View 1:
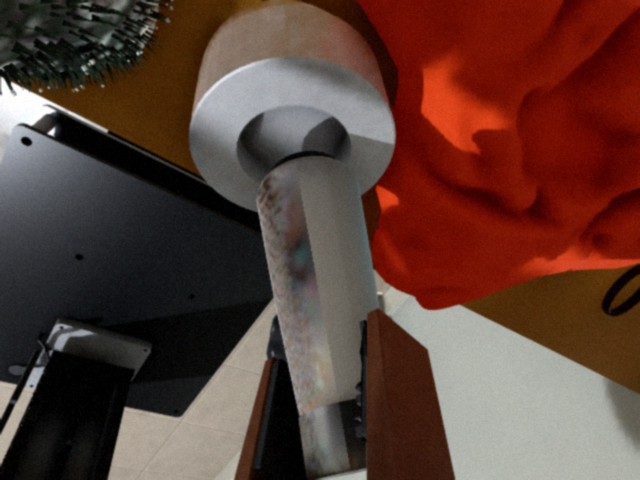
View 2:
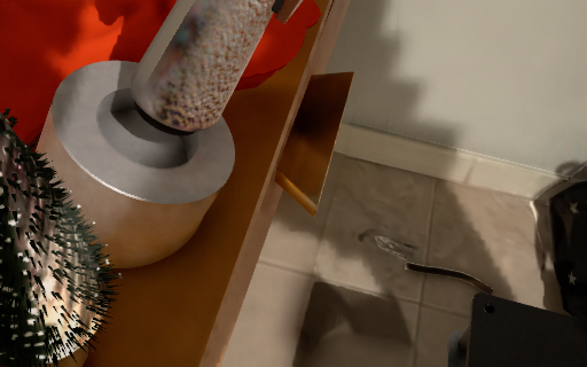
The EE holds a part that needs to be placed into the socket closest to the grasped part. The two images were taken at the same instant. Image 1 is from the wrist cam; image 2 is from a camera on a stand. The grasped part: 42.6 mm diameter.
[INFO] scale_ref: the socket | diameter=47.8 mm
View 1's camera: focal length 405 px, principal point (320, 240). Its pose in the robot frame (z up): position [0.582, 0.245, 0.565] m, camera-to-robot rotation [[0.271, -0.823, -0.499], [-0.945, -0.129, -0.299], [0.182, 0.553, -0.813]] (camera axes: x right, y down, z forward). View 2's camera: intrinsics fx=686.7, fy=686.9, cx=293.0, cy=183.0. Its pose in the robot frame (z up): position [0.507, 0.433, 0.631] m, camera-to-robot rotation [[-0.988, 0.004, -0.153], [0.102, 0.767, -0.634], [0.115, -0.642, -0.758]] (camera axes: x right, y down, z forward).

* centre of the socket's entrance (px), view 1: (294, 153)
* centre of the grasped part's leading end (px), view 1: (304, 176)
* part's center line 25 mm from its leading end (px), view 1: (313, 225)
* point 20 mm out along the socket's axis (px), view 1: (296, 188)
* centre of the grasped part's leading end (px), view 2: (167, 112)
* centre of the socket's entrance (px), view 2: (149, 127)
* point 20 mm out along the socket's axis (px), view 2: (164, 96)
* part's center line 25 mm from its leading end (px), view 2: (190, 71)
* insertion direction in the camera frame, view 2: [-0.46, 0.60, 0.65]
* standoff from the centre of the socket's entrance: 5.9 mm
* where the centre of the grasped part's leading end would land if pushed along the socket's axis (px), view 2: (162, 121)
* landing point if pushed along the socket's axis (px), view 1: (304, 166)
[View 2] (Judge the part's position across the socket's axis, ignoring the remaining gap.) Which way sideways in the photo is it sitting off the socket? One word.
right
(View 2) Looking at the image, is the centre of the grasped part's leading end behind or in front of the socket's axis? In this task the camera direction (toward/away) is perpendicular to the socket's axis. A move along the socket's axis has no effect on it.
behind
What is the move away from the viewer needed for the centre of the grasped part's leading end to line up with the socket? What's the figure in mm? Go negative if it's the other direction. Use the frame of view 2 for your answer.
-7.7
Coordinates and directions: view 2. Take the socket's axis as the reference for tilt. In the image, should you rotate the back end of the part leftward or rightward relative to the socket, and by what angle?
Leftward, 1.7°
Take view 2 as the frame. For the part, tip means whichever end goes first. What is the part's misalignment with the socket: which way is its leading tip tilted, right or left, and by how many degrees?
Left, 1.7 degrees
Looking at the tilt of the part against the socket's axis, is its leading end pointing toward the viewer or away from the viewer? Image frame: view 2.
toward
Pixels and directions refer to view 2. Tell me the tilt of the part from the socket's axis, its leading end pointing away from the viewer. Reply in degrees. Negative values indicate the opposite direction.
-7.3
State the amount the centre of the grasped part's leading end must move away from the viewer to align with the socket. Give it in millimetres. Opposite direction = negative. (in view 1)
-8.0
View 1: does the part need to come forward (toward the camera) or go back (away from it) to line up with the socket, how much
forward, 8.0 mm
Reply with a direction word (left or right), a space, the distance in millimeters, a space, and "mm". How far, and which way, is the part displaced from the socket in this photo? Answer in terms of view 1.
right 3.7 mm
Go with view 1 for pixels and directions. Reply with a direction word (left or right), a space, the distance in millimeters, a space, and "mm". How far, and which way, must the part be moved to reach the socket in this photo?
left 3.7 mm
